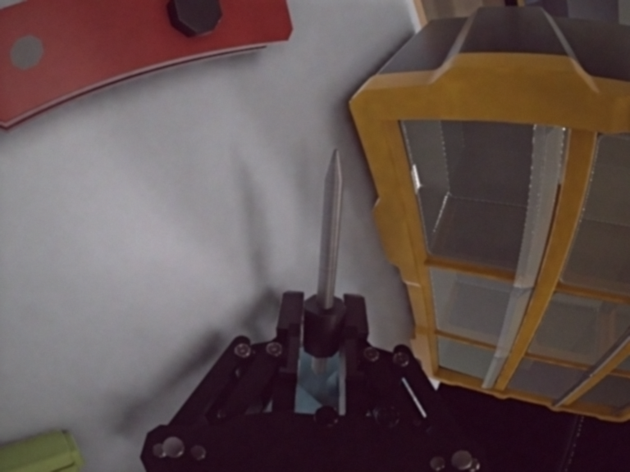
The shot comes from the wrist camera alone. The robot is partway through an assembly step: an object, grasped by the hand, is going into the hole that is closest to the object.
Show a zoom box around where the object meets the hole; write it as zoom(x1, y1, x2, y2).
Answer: zoom(220, 230, 420, 430)
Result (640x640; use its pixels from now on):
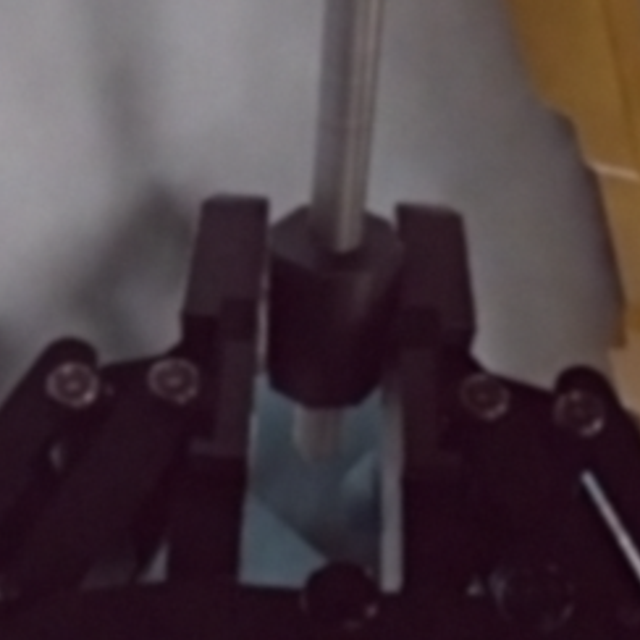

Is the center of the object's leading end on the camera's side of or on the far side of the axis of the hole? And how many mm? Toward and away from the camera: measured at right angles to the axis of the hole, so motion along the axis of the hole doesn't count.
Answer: Far side, 3.6 mm

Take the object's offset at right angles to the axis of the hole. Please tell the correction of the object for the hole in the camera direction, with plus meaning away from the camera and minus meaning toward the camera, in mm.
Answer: -3.6 mm

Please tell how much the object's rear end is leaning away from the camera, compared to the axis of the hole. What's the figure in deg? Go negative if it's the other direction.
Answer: -1.1

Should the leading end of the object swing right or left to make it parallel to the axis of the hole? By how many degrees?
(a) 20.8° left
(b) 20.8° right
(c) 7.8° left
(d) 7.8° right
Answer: d

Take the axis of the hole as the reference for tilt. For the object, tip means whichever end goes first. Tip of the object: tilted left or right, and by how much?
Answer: Left by 7.8°

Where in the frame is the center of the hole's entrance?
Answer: x=410, y=491

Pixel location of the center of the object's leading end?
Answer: x=316, y=455

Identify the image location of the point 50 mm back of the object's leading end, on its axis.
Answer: x=344, y=114

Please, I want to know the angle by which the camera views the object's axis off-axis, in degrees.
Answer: 43.7°

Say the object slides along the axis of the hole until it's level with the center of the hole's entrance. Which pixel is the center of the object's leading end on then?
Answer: x=319, y=479

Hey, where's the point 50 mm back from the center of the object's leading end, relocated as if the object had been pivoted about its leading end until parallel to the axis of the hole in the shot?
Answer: x=278, y=111
